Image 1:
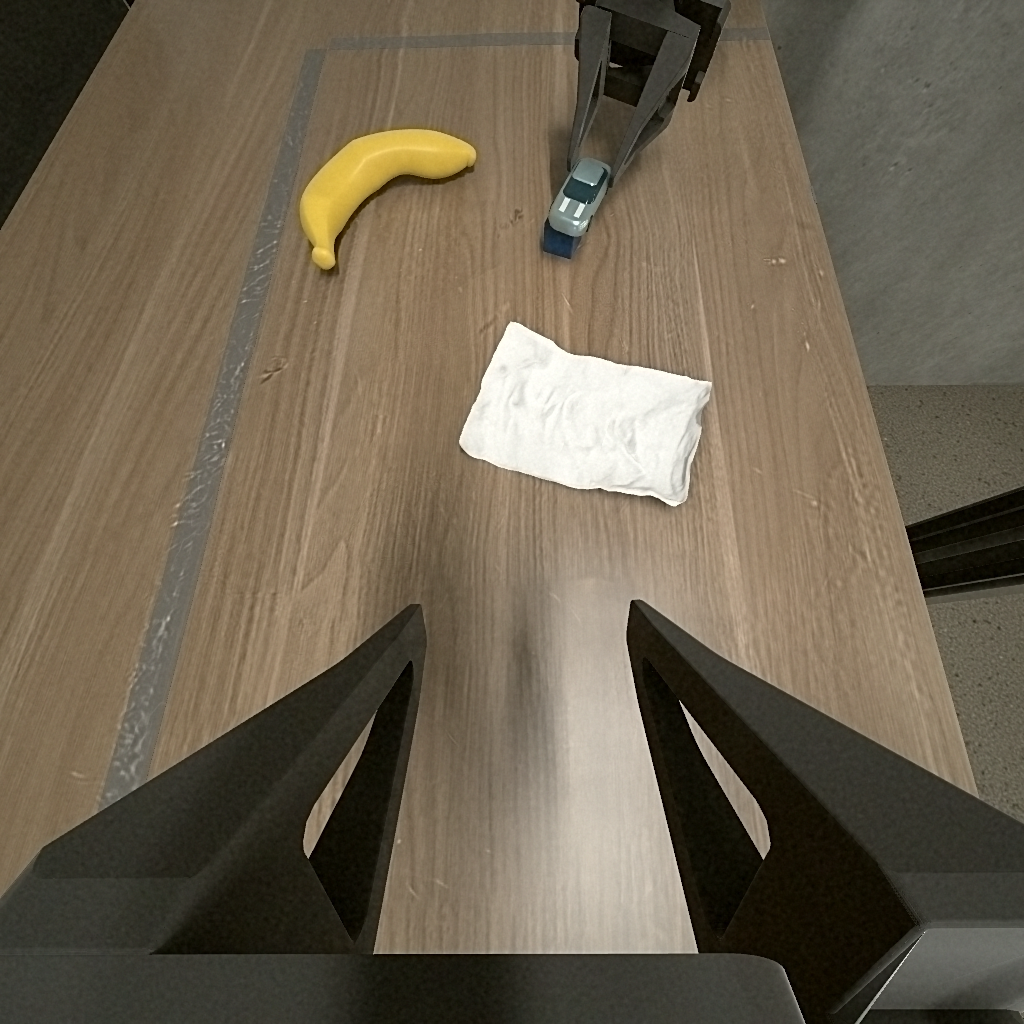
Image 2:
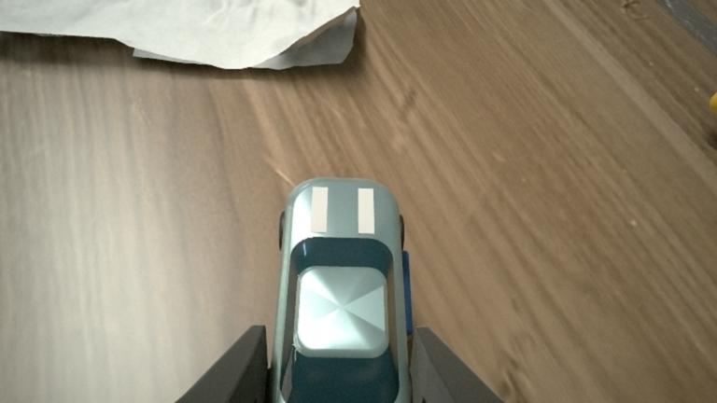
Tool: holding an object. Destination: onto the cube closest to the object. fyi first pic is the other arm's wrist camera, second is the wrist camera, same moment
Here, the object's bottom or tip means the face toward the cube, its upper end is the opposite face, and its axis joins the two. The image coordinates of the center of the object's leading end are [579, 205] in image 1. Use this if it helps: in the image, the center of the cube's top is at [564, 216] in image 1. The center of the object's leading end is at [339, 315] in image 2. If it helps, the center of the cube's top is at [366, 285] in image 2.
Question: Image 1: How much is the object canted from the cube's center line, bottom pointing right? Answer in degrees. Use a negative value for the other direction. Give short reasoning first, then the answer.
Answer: Bottom at [579, 205]
20 mm back along its center line: [584, 178]
If it were straight, that would be at [582, 177]
The difference has a component of 2.6 px right
At about 1.36 px/mm, that's 2.6 / 1.36 = 1.9 mm
Its upper end leans asin(1.9 / 20) = 5° that way, so its bottom points left
So: -5
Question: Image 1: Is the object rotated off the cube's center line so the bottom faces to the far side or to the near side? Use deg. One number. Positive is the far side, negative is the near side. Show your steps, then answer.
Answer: If it were straight, the object would be seen about 55° from end-on
It's seen about 53° from end-on
Its upper end leans 55 - 53 = 2° to the near side, so its bottom points to the far side
So: 2
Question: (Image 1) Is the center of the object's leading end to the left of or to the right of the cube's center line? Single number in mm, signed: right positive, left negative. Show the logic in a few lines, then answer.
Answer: Bottom at [579, 205], cube at [564, 216]
Gap along the axis ≈ 3.5 mm
Pushed straight on, it lands at [578, 209]
Its miss has a component of 13.0 px right
Scale that way ≈ 1.27 px/mm
Offset = 13.0 / 1.27 = 10.2 mm
So: 10.2
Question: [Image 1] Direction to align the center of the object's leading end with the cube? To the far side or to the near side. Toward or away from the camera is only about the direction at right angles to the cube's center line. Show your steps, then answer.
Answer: Image 1: bottom at [579, 205], cube at [564, 216]
Image 2: bottom at [339, 315], cube at [366, 285]
Let g be the gap along the axis, d the offset away from image 1's camera, and s the offset to the right in image 1
s ≈ 10.2 mm
In image 1 it looks 7.4 mm out along the axis: 0.81 g + 0.59 d - 0.01 s = 7.4
In image 2 it looks -9.3 mm out along the axis: 0.46 g - 0.71 d - 0.53 s = -9.3
Solving: g = 3.6 mm, d = 7.8 mm
So: Near side
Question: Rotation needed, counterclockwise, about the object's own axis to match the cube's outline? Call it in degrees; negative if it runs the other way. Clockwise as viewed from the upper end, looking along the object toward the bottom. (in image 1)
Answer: 0
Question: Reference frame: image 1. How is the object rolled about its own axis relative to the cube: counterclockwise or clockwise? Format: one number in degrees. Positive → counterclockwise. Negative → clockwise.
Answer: 0
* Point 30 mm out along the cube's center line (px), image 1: [568, 174]
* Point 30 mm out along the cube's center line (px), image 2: [388, 227]
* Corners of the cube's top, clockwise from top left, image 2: [320, 241], [409, 248], [415, 334], [316, 328]
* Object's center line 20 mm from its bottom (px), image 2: [342, 279]
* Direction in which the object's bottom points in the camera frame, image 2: [-0.06, 0.58, 0.82]
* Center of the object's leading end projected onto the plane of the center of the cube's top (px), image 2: [338, 320]
